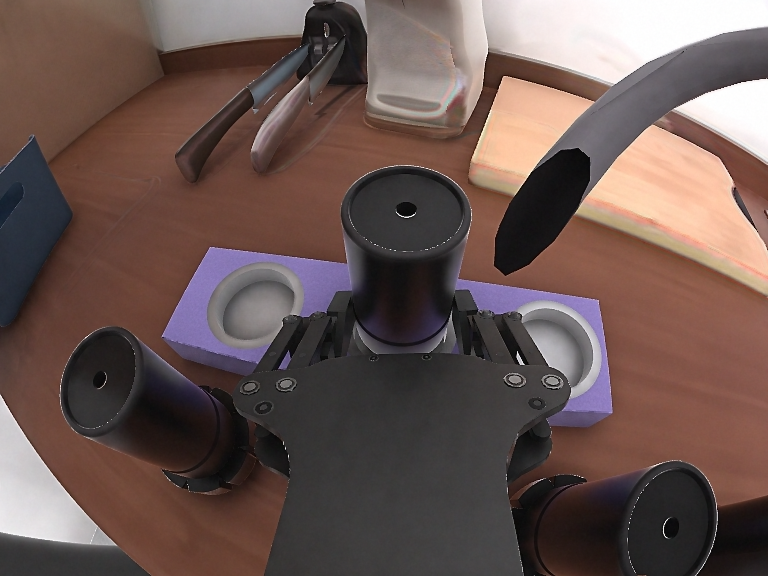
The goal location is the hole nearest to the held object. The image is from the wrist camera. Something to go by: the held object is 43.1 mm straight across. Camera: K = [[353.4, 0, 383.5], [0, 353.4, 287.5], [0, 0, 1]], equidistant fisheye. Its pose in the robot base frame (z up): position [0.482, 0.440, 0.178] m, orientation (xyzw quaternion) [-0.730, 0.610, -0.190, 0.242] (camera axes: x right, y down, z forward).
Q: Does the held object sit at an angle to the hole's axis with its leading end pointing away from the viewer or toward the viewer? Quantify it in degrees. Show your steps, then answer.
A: If it were straight, the held object would be seen about 31° from end-on
It's seen about 27° from end-on
Its upper end leans 31 - 27 = 4° toward the viewer, so its leading end points away from the viewer
=> Away, 4°

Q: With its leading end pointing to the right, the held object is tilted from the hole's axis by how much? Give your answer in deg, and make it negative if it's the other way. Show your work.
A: Leading end at (401, 318)
50 mm back along its center line: (404, 255)
If it were straight, that would be at (404, 247)
The difference has a component of 0.0 px to the right
At about 2.8 px/mm, that's 0.0 / 2.8 = 0.0 mm
Its upper end leans asin(0.0 / 50) = 0° that way
=> 0

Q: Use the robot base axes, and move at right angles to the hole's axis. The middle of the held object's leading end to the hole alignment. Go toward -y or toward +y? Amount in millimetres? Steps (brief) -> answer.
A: Move to the right ≈ -0.7 mm, along [0.12, -0.99, 0.00]
Move away from the viewer ≈ 0.0 mm, along [0.99, 0.12, 0.00]
y: -0.7 × -0.99 + 0.0 × 0.12 = 0.7 mm
=> +y, 0.7 mm

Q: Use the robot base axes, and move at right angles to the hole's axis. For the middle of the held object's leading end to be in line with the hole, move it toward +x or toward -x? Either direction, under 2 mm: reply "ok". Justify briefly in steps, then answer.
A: Move to the right ≈ -0.7 mm, along [0.12, -0.99, 0.00]
Move away from the viewer ≈ 0.0 mm, along [0.99, 0.12, 0.00]
x: -0.7 × 0.12 + 0.0 × 0.99 = -0.1 mm
=> ok

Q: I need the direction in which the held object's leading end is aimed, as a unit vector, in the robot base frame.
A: [0.07, 0.01, -1.00]

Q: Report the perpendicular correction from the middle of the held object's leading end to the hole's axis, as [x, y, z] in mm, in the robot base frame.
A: [-0.1, 0.7, 0.0]
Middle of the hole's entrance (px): (399, 326)
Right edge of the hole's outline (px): (446, 327)
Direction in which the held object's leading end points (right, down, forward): [0.02, 0.52, 0.85]
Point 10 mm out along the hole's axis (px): (400, 315)
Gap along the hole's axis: 7.1 mm
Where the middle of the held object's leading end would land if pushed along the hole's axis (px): (401, 326)
